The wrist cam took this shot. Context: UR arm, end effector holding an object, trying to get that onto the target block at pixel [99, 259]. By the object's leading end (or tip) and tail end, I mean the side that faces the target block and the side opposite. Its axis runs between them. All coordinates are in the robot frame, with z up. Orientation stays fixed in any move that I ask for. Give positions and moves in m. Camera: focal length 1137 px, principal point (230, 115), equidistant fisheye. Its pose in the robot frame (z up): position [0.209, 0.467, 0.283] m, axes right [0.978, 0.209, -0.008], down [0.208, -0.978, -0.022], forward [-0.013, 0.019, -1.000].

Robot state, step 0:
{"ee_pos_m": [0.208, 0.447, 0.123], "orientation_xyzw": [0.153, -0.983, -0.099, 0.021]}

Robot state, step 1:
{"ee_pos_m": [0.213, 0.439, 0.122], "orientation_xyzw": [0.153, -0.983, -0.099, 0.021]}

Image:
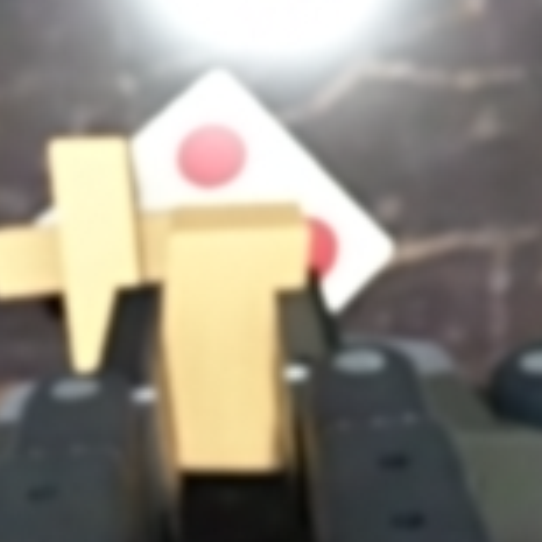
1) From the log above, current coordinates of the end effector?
[0.213, 0.439, 0.122]
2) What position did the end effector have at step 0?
[0.208, 0.447, 0.123]
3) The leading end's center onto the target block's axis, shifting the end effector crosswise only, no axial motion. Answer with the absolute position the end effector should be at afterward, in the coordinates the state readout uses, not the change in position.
[0.190, 0.439, 0.122]
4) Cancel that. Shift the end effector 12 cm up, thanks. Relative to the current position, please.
[0.000, 0.000, 0.120]
